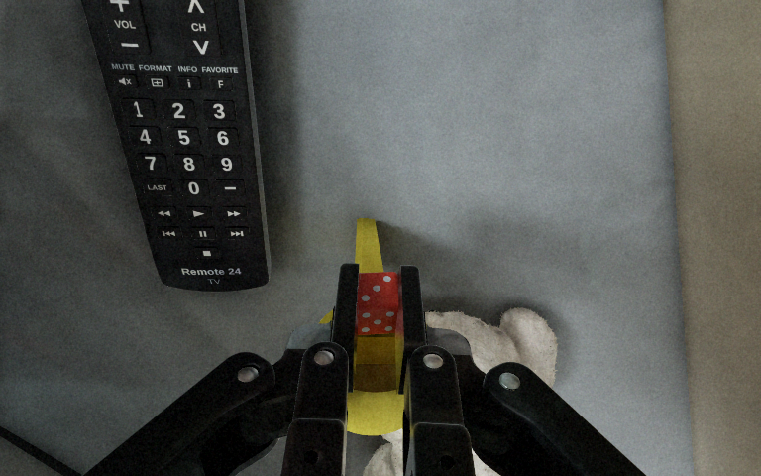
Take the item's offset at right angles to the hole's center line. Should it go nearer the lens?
Yes
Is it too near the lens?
No
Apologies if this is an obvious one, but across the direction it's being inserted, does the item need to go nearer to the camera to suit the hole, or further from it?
nearer
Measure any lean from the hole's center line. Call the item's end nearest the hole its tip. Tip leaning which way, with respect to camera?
Away from the camera.
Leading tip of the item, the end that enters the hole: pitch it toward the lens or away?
Toward the lens
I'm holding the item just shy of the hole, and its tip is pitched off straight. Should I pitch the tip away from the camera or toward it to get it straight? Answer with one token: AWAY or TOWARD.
TOWARD
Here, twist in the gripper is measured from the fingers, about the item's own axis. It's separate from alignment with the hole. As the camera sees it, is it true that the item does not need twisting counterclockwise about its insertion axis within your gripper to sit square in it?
Yes
